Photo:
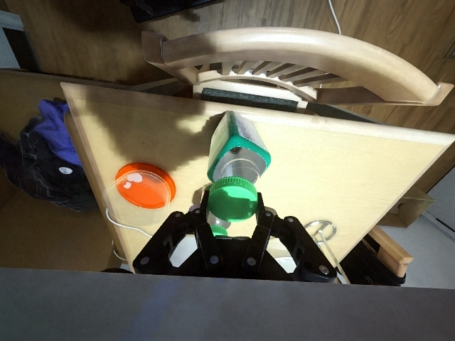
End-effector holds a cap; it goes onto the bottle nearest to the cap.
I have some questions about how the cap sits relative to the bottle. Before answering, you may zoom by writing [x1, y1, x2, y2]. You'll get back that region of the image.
[180, 140, 280, 240]
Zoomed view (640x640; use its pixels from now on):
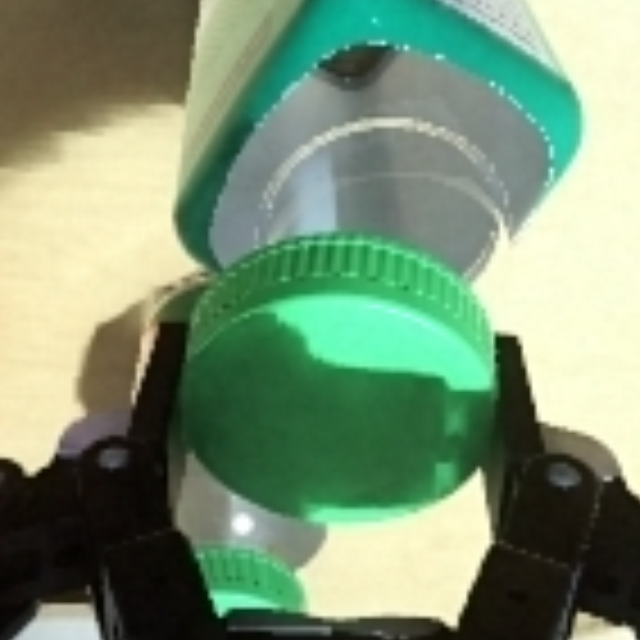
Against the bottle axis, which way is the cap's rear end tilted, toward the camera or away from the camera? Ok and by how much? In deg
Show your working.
If it were straight, the cap would be seen about 42° from end-on
It's seen about 43° from end-on
Its rear end leans 43 - 42 = 1° away from the camera, so its leading end points toward the camera
Answer: Away, 1 deg
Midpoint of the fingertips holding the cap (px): (338, 353)
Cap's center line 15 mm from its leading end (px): (337, 413)
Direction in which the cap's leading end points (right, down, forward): [0.06, -0.56, 0.83]
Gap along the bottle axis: 36.0 mm
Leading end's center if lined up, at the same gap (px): (400, 342)
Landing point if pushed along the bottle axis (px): (331, 247)
